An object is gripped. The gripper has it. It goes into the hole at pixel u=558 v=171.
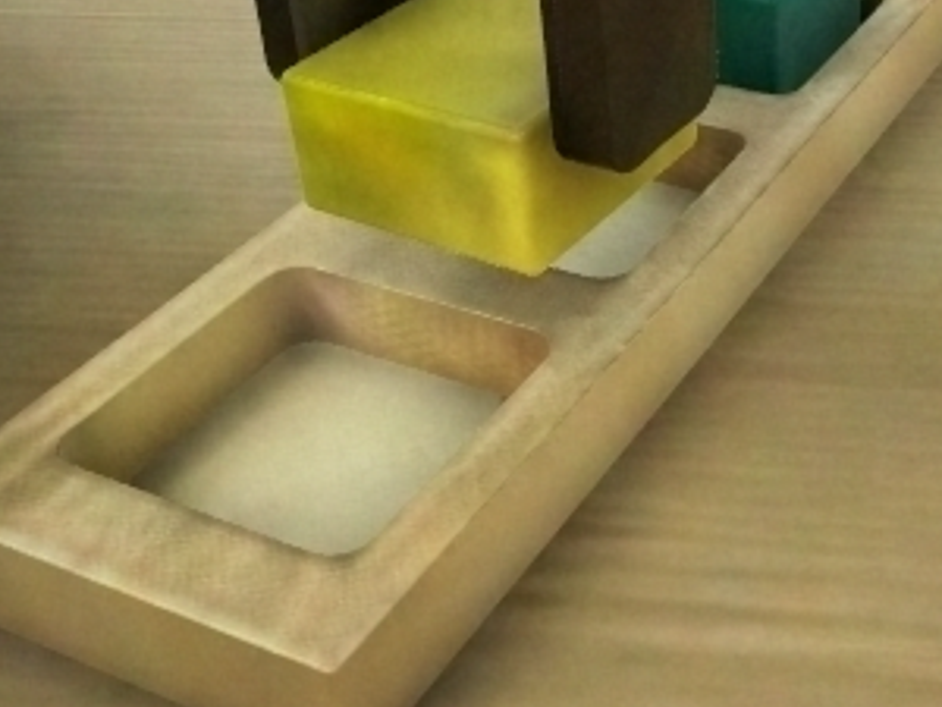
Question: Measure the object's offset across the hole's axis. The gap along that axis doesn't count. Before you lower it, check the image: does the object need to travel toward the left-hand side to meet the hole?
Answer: No

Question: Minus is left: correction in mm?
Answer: 6.2 mm

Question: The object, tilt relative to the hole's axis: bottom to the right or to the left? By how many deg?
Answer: Right, 0.7°

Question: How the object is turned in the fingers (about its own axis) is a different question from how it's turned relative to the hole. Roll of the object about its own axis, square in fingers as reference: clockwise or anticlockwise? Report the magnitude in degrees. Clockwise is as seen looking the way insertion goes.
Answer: Clockwise, 0.5°

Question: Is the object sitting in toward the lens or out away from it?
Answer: in

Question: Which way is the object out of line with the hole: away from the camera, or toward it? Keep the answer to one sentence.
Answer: It is out of line toward the camera.

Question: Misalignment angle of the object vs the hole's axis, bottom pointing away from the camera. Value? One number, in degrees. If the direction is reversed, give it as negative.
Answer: -0.8

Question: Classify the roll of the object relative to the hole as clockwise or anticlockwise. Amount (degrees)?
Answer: Clockwise, 3.9°

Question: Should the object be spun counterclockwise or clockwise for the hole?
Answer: Counterclockwise

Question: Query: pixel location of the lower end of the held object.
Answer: (507,175)

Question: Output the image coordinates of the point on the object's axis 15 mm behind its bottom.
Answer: (492,55)

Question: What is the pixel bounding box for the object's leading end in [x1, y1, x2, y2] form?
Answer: [301, 89, 701, 282]

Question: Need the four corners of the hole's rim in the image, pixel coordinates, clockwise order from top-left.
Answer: (344,211), (511,81), (758,134), (616,283)

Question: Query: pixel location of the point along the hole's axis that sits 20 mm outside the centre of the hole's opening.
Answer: (545,35)

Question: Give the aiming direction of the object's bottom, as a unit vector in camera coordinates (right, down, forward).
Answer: [0.04, 0.87, 0.49]

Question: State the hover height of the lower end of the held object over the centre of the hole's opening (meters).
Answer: 0.0161 m

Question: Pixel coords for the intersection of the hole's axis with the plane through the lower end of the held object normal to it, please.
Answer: (548,63)

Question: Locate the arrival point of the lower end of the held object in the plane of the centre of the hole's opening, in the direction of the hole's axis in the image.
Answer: (520,293)

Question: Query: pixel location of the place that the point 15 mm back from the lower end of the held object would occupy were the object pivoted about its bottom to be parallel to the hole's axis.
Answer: (493,56)
